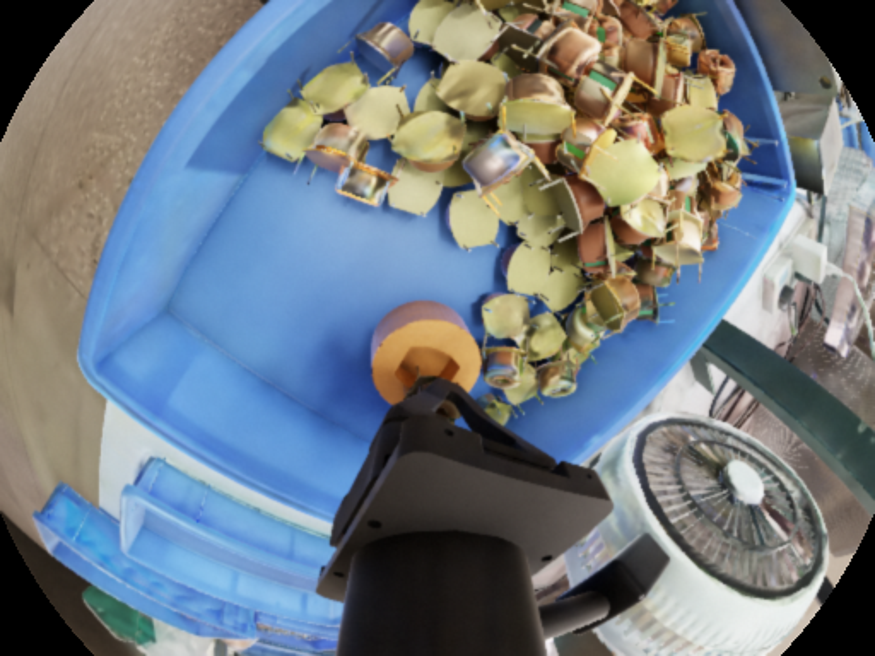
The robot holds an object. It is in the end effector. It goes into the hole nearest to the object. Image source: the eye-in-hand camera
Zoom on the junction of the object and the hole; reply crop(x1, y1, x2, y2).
crop(320, 280, 500, 460)
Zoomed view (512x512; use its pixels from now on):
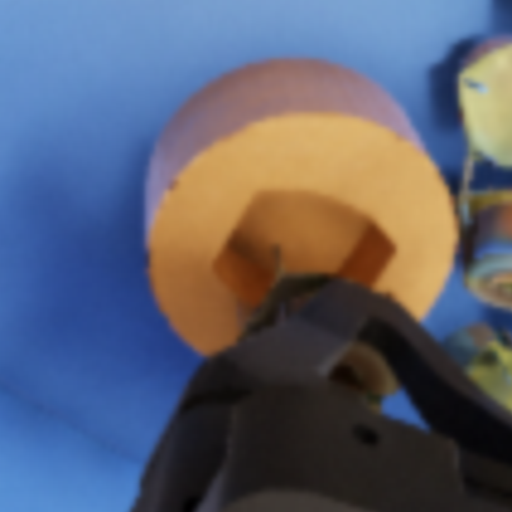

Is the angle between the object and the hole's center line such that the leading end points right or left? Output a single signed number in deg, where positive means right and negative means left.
1

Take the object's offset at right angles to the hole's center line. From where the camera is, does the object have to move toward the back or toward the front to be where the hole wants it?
front

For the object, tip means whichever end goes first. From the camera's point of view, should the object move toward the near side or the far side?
Toward the near side.

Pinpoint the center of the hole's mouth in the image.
(305, 259)

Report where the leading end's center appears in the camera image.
(315, 298)

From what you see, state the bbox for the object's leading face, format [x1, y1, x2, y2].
[235, 242, 393, 349]

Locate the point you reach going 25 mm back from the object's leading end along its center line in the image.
(334, 374)

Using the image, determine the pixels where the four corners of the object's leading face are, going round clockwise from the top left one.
(275, 242), (393, 292), (352, 349), (235, 303)

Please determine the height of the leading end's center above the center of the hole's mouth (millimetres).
2 mm

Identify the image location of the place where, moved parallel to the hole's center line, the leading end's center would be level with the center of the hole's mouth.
(314, 292)
